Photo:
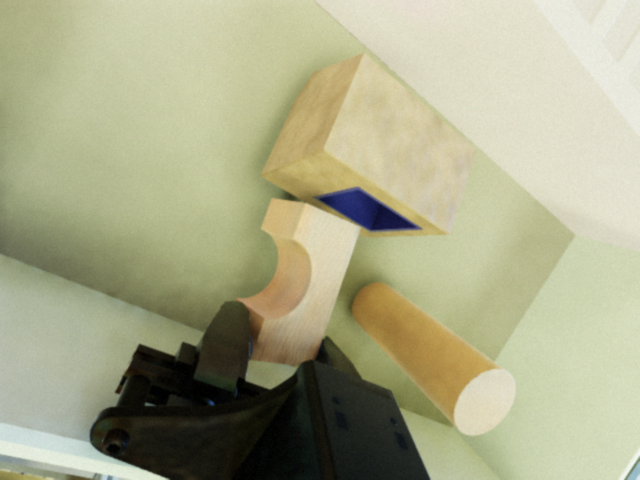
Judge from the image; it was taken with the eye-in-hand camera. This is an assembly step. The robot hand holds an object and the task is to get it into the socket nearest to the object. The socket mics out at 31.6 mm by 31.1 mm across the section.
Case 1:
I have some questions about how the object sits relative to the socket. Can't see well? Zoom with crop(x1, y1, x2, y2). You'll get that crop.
crop(230, 120, 510, 400)
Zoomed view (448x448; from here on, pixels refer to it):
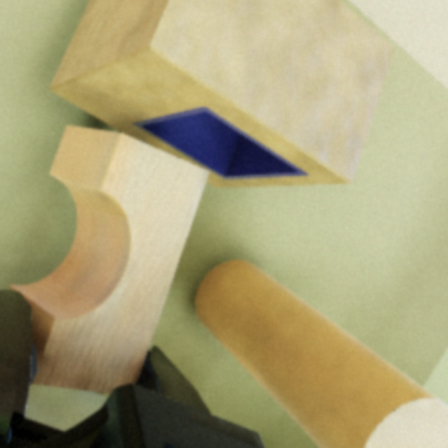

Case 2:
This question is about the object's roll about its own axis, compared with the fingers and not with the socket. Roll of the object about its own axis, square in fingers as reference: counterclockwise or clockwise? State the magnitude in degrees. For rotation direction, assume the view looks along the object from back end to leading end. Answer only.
Clockwise, 15°

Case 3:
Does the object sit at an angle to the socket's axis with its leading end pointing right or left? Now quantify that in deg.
Left, 3°

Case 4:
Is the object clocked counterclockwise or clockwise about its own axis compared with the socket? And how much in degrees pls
Clockwise, 7°

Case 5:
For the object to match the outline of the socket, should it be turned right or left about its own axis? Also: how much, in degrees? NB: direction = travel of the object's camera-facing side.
Left, 7°

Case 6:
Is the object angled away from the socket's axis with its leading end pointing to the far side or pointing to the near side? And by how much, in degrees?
Near side, 11°

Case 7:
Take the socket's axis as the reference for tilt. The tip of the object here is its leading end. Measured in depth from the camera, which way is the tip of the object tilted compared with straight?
Toward the camera

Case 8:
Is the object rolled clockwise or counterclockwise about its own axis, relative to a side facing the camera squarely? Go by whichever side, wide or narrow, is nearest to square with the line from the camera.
Clockwise

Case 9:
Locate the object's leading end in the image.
(136, 147)

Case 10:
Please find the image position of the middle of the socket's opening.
(216, 148)

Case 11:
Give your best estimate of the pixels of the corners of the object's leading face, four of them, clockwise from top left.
(66, 124), (120, 132), (210, 171), (149, 159)

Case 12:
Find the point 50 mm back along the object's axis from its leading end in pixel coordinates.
(74, 328)

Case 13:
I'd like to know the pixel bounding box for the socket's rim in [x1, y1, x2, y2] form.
[140, 111, 299, 176]

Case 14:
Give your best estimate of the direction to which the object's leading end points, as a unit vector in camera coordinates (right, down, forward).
[0.33, -0.94, 0.04]

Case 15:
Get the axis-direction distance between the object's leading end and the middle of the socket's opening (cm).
0.8 cm

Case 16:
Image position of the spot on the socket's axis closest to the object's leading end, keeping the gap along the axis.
(206, 173)

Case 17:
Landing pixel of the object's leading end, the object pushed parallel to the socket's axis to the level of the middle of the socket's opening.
(147, 122)
